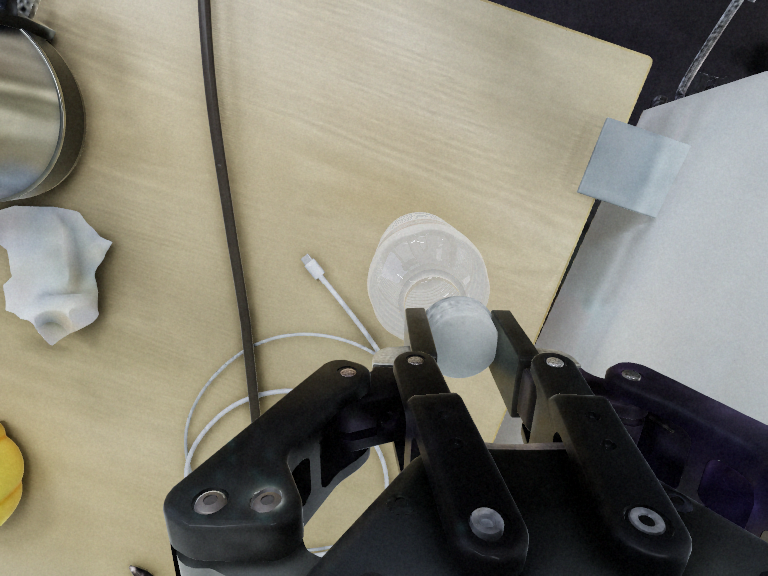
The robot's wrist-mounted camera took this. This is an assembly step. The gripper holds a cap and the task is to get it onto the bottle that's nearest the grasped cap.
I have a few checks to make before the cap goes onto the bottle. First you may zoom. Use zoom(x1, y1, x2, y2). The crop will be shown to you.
zoom(360, 220, 510, 370)
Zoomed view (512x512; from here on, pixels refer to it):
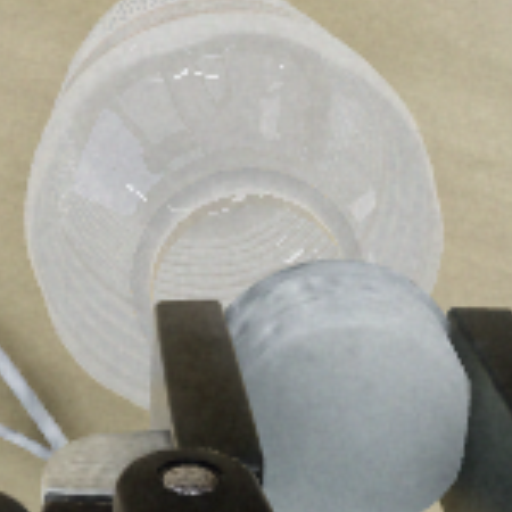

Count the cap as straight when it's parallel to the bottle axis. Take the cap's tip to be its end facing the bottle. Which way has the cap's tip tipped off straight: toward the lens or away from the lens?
Toward the lens, by 10°.

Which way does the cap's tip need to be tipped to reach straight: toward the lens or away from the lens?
Away from the lens, by 10°.

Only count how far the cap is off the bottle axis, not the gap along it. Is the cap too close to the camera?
No.

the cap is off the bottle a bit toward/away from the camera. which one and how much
away, 4 mm

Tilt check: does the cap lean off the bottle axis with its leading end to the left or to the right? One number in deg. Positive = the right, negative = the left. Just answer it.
-1
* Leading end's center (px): [327, 379]
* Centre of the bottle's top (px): [248, 290]
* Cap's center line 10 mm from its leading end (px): [344, 423]
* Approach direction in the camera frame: [0.04, -0.21, 0.98]
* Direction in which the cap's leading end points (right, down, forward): [-0.03, -0.36, 0.93]
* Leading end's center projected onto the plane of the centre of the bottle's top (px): [299, 305]
